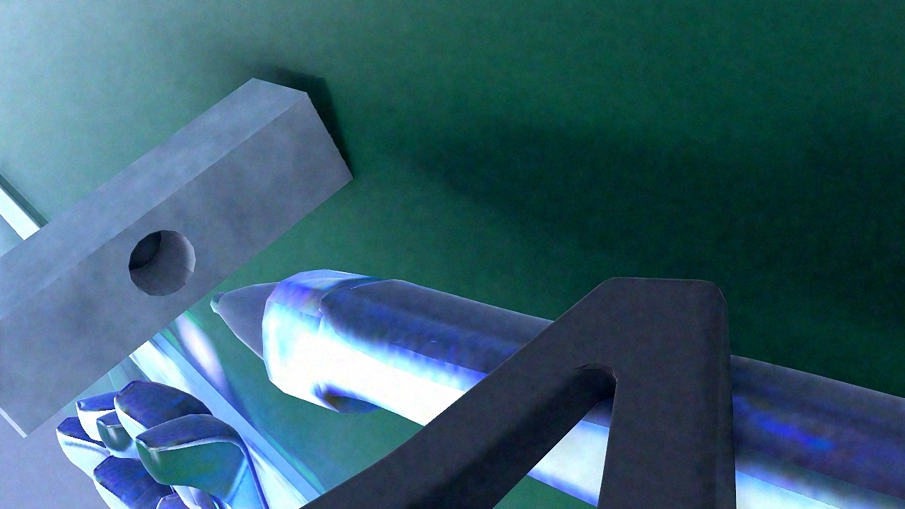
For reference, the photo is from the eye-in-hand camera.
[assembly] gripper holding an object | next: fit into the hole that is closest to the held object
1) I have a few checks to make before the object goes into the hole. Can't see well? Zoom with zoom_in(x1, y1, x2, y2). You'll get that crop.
zoom_in(110, 160, 430, 480)
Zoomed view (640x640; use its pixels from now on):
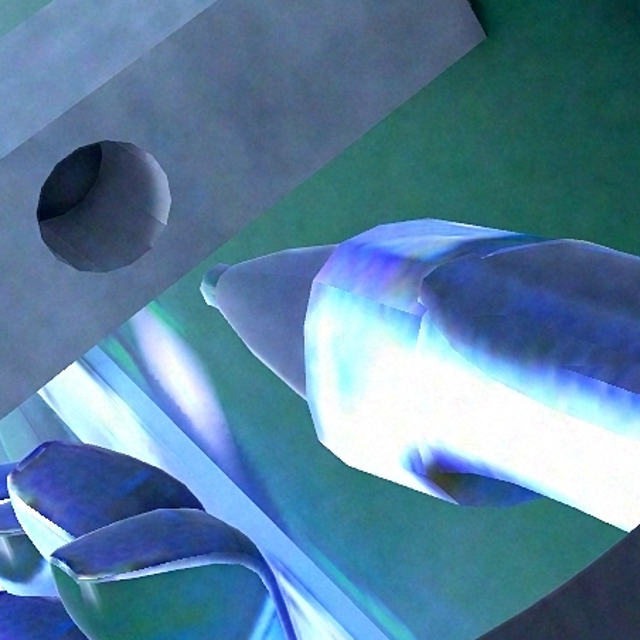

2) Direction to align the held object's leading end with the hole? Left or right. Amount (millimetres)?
Left, 1.7 mm

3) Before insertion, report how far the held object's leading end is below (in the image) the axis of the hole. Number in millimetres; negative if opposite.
1.6

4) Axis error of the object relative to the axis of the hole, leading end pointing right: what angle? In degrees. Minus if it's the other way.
-6

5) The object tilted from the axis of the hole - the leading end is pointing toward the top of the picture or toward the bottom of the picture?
Down
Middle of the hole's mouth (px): (105, 207)
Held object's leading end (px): (213, 283)
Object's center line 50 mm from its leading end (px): (525, 381)
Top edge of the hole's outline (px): (98, 140)
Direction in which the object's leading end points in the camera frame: [-0.66, -0.12, 0.74]
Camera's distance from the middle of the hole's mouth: 21.9 cm
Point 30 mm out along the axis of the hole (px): (222, 290)
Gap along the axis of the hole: 23.7 mm
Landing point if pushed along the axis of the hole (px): (121, 218)
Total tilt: 9°
